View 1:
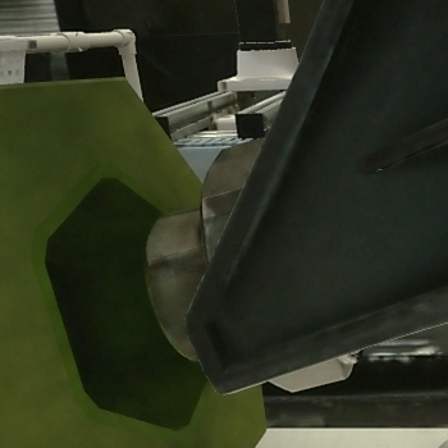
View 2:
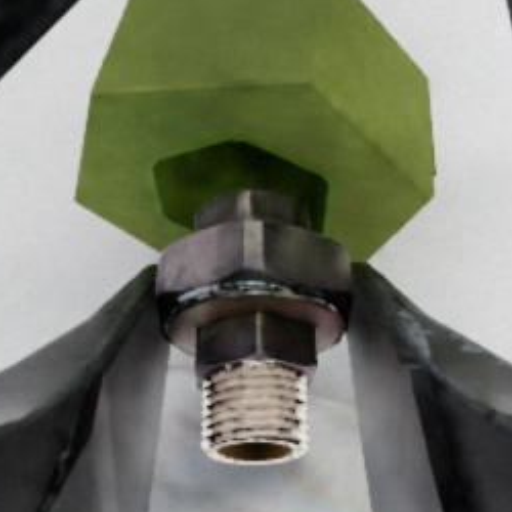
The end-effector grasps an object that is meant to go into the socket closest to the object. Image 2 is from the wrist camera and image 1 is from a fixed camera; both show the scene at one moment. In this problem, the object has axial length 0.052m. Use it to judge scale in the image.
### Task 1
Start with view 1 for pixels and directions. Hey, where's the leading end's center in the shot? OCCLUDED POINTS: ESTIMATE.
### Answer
[180, 293]
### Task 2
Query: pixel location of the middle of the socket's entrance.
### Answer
[146, 305]
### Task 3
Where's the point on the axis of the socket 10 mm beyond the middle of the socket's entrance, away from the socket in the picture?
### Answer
[197, 292]
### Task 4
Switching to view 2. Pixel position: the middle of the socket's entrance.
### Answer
[241, 201]
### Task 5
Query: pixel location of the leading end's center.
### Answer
[254, 217]
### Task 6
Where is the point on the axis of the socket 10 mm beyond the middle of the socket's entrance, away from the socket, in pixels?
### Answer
[235, 236]
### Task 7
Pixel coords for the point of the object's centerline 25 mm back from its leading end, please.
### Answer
[254, 317]
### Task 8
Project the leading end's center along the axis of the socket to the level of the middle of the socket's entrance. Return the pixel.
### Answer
[257, 201]
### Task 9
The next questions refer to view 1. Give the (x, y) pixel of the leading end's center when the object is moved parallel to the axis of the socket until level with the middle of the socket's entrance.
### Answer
[158, 299]
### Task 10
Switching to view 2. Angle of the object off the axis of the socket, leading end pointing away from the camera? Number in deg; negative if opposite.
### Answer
1.4
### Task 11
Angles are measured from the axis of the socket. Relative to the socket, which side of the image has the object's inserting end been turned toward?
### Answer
Left
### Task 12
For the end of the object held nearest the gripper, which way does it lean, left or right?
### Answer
right
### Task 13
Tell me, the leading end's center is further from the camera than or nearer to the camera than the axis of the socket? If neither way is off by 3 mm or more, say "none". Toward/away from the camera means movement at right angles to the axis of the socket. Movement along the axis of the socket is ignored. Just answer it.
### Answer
none
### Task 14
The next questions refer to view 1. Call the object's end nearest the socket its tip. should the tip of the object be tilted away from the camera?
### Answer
yes
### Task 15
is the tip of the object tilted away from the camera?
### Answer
no
